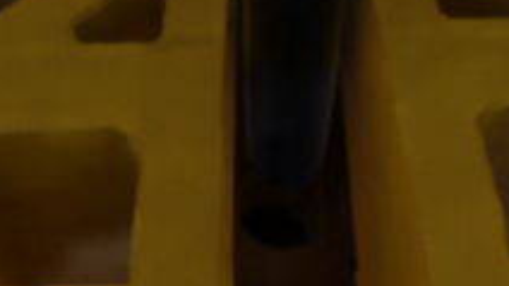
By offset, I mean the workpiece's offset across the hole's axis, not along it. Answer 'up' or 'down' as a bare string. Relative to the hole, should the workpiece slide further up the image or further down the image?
down
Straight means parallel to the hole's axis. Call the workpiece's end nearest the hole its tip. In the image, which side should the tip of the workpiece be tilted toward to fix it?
Left
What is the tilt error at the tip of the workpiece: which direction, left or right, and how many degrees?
Right, 3°
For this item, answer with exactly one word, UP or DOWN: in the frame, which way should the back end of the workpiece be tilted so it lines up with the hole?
DOWN
